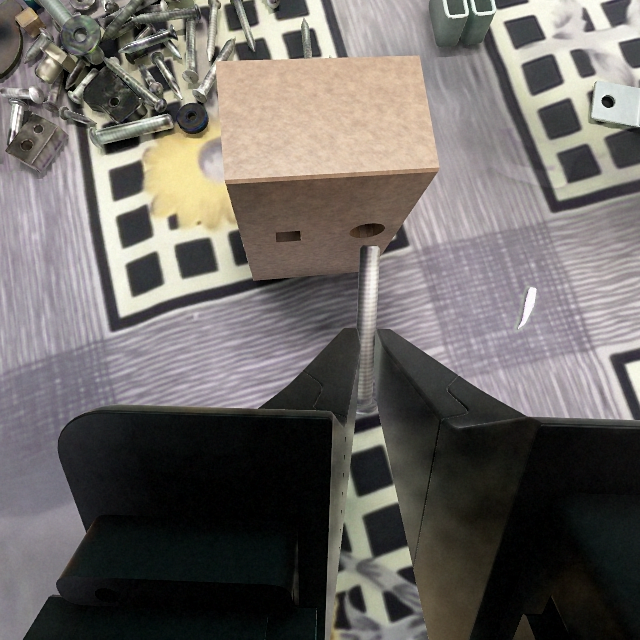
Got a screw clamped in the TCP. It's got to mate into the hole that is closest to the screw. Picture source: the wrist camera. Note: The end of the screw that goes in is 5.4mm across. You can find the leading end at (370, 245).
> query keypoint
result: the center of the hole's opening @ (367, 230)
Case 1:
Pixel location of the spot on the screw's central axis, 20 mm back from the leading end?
(366, 317)

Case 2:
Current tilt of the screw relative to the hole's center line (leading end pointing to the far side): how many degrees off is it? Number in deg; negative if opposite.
-23

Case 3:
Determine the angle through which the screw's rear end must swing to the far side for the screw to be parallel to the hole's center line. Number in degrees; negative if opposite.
-23

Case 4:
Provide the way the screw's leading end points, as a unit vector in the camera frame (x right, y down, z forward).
[0.02, -0.97, -0.24]

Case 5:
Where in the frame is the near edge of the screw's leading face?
(369, 246)

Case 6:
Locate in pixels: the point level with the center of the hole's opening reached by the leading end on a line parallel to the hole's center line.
(368, 230)

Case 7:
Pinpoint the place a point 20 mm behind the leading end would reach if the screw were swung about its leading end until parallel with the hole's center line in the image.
(380, 318)

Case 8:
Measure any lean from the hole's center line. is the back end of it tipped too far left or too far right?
left

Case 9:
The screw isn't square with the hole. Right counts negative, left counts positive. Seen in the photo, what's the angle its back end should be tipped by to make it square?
-11°

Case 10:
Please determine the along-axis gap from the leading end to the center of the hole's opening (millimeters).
4.2 mm
